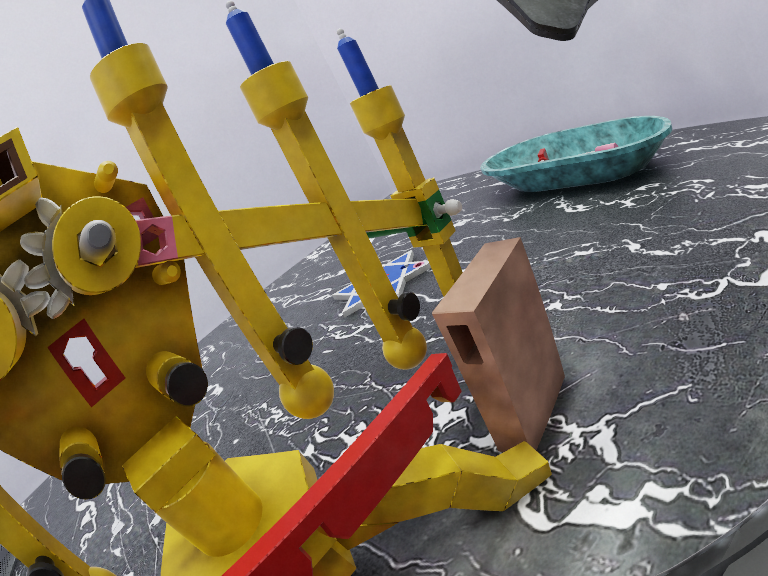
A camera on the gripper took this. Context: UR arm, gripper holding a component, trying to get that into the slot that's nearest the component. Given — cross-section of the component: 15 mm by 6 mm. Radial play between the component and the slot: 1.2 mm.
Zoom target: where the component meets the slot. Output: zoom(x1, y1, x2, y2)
zoom(250, 260, 500, 510)
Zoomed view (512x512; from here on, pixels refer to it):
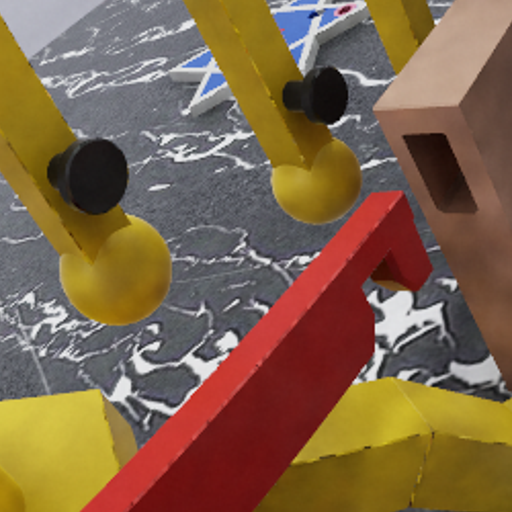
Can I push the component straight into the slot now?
Not yet. Swing the component's tail end 3 degrees right and 7 degrees away from the camera, pivoting on its leading end. Turn it 2 degrees clockwise, as seen from its tail end. Shift the component 4 mm away from the camera. Then push it straight in.
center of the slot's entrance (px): (441, 175)
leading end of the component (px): (405, 231)
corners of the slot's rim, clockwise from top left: (401, 134), (444, 132), (480, 214), (438, 213)
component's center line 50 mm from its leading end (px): (199, 482)
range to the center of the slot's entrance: 13.5 cm
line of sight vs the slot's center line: 50 degrees
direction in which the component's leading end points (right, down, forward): [0.56, -0.45, 0.69]
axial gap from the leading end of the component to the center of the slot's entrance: 16 mm
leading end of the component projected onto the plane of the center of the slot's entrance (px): (449, 163)
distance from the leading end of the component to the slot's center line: 4 mm
